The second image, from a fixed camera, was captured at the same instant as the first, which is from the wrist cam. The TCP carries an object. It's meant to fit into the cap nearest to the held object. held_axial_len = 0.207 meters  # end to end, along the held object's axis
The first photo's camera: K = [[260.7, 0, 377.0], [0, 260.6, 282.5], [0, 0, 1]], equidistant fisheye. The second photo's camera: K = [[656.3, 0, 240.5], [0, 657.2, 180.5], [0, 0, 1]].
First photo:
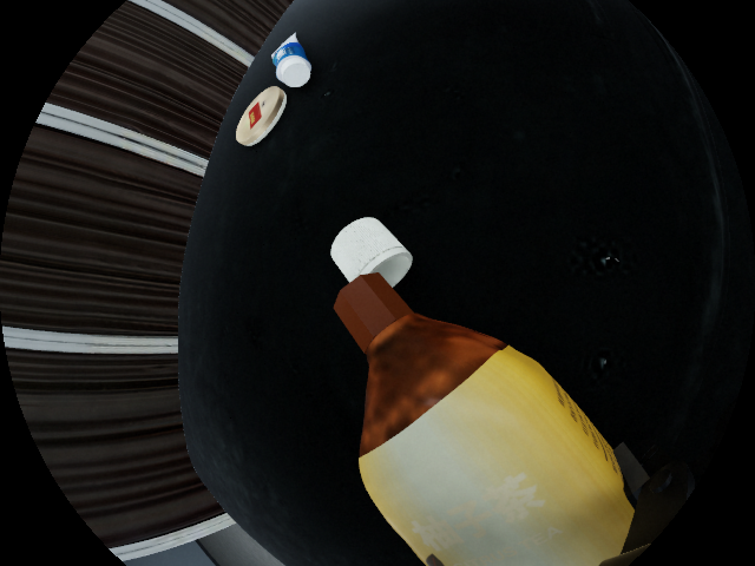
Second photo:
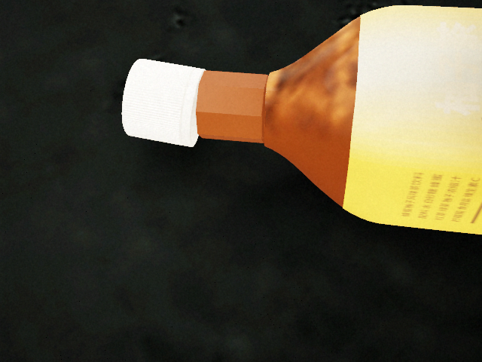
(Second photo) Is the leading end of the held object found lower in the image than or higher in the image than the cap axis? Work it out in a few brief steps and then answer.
Leading end at (203, 104), cap at (198, 108)
Gap along the axis ≈ 4.2 mm
Pushed straight in, it lands at (191, 102)
Its miss has a component of 4.5 px up in the image
Scale that way ≈ 2.81 px/mm
Offset = 4.5 / 2.81 = 1.6 mm
So: higher
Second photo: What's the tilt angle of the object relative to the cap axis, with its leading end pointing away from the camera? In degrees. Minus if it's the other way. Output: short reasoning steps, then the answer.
If it were straight, the object would be seen about 81° from end-on
It's seen about 78° from end-on
Its back end leans 81 - 78 = 3° toward the camera, so its leading end points away from the camera
So: 3
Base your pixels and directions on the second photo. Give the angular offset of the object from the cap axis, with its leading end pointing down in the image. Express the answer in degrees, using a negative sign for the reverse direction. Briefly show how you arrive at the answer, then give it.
Leading end at (203, 104)
50 mm back along its center line: (350, 115)
If it were straight, that would be at (347, 129)
The difference has a component of 14.3 px up in the image
At about 3.01 px/mm, that's 14.3 / 3.01 = 4.8 mm
Its back end leans asin(4.8 / 50) = 6° that way, so its leading end points down in the image
So: 6
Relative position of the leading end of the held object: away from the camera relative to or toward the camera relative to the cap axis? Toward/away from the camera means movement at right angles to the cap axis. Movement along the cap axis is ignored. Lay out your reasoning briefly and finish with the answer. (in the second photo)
The second photo: leading end at (203, 104), cap at (198, 108)
The first photo: leading end at (359, 294), cap at (386, 277)
Let g be the gap along the axis, d the offset away from the second photo's camera, and s the offset downward in the second photo
s ≈ -1.6 mm
In the second photo it looks 1.3 mm out along the axis: 0.99 g + 0.16 d = 1.3
In the first photo it looks -12.4 mm across the axis (right is positive): 0.75 d - 0.66 s = -12.4
Solving: g = 4.2 mm, d = -17.9 mm
So: toward
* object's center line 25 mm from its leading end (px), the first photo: (397, 343)
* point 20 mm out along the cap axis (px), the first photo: (415, 311)
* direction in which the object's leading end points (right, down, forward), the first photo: [-0.56, -0.66, 0.50]
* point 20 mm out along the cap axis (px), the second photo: (251, 117)
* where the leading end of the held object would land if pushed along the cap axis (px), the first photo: (353, 286)
